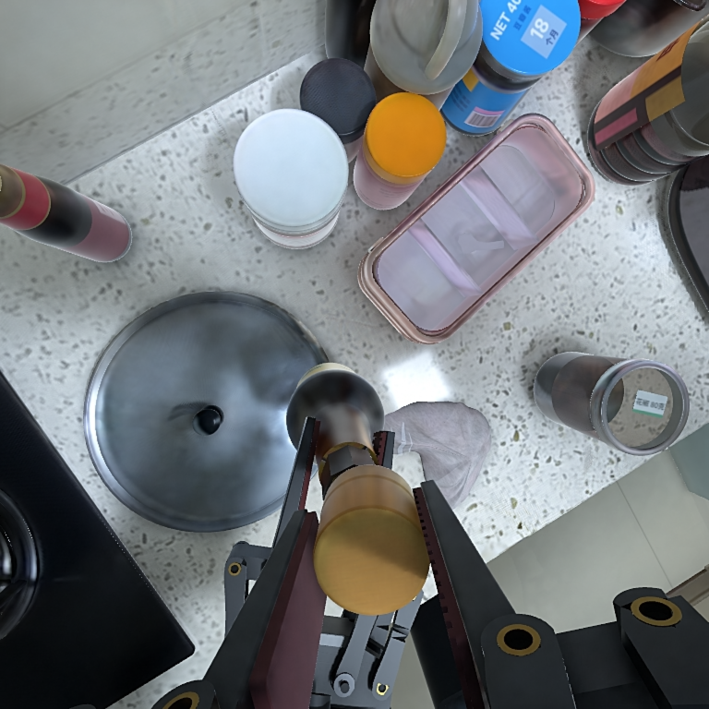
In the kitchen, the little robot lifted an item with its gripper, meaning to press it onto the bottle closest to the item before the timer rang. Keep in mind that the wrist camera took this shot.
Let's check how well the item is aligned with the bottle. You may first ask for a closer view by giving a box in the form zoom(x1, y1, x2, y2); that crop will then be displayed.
zoom(250, 330, 510, 590)
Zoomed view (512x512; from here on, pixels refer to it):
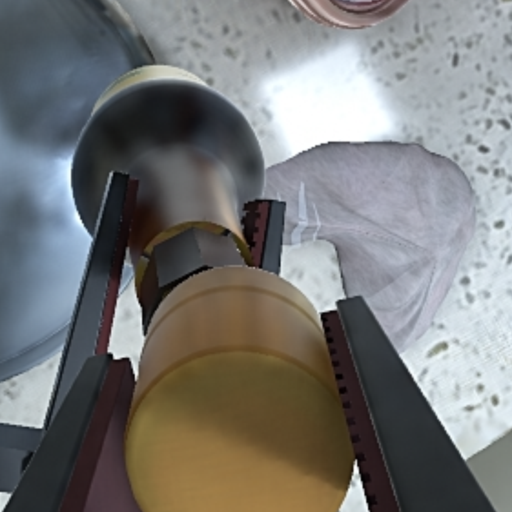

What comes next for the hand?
Swing the item's rear end 8° right, pivoting on its leading end. Shift the item 4.0 mm left and 8.4 mm farther from the camera. Then guide it straight on.

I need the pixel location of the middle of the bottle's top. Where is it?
[208, 327]

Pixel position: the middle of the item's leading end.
[236, 351]

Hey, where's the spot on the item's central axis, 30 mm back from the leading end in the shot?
[239, 451]

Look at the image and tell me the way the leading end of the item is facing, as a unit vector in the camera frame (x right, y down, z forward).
[0.02, -0.14, 0.99]

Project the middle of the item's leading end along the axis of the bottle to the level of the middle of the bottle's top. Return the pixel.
[215, 286]

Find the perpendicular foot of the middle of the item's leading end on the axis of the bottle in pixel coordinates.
[227, 400]
